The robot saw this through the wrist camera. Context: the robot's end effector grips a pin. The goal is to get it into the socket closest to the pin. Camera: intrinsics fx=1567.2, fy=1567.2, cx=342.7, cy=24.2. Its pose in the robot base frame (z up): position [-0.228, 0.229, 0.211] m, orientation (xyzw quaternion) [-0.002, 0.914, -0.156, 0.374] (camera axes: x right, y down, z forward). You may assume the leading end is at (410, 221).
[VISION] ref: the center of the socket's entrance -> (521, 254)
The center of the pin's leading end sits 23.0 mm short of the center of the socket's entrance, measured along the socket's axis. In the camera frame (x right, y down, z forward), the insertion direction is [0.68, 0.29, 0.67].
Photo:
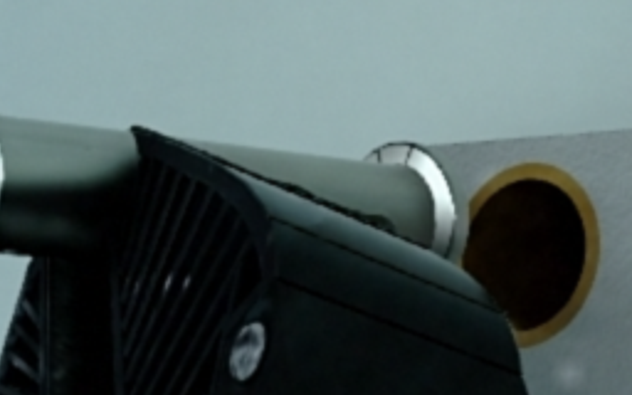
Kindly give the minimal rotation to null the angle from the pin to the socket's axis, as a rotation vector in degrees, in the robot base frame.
[8, 0, 0]
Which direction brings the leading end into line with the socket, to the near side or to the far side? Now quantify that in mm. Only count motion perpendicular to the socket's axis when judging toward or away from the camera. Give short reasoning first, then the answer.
Leading end at (410, 221), socket at (521, 254)
Gap along the axis ≈ 23.0 mm
Pushed straight in, it lands at (523, 256)
Its miss has a component of 2.4 px to the near side
Scale that way ≈ 5.91 px/mm
Offset = 2.4 / 5.91 = 0.4 mm
Answer: far side, 0.4 mm
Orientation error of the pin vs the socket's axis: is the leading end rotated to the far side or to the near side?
far side
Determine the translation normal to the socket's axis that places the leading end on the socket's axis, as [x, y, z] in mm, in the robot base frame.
[0.3, -0.3, 0.0]
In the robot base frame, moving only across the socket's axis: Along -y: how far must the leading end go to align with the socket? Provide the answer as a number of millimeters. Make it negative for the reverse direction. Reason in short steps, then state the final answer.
Move toward the bottom of the picture ≈ -0.2 mm, along [0.25, 0.97, 0.00]
Move to the far side ≈ 0.4 mm, along [0.97, -0.25, 0.00]
y: -0.2 × 0.97 + 0.4 × -0.25 = -0.3 mm
Answer: 0.3
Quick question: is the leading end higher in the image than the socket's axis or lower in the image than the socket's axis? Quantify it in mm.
lower, 0.2 mm
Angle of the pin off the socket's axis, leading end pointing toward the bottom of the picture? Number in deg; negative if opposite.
-8
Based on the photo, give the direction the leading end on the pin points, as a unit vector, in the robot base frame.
[-0.01, -0.14, -0.99]
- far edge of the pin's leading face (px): (356, 204)
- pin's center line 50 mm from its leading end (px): (79, 191)
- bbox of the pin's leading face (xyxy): [354, 143, 470, 300]
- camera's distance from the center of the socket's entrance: 21.3 cm
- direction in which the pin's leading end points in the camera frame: [0.70, 0.15, 0.70]
